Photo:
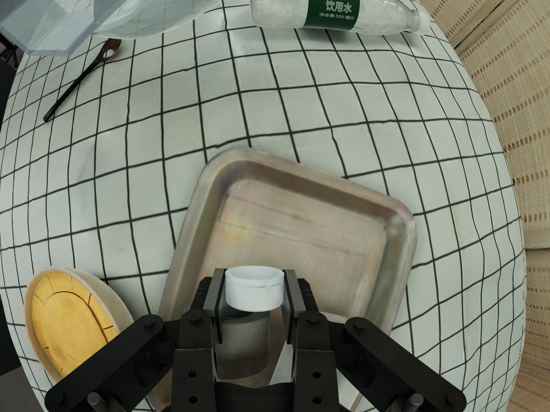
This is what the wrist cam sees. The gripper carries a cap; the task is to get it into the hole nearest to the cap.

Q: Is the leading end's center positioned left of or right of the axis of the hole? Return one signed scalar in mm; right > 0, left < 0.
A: 15
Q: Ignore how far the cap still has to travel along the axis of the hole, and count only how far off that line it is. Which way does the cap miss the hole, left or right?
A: right
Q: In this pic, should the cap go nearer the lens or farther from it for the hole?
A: Farther
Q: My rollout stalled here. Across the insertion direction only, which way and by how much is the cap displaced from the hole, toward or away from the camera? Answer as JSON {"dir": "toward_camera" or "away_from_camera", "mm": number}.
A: {"dir": "toward_camera", "mm": 8}
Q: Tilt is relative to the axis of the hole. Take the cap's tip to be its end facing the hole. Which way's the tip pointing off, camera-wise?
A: Away from the camera.
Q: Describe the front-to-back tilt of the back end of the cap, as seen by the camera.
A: Leaning toward the camera
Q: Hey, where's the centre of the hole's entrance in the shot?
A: [226, 309]
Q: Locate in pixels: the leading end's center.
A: [254, 301]
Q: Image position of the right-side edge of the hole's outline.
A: [254, 310]
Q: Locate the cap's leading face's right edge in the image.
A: [282, 301]
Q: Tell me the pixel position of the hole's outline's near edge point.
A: [225, 318]
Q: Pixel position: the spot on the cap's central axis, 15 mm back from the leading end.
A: [254, 275]
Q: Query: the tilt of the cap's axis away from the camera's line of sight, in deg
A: 69°
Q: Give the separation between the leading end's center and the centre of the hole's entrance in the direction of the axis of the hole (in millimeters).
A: 7 mm
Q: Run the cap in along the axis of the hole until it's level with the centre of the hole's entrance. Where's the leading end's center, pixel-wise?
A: [254, 314]
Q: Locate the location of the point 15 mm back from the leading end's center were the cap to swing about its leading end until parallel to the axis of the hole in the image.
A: [254, 274]
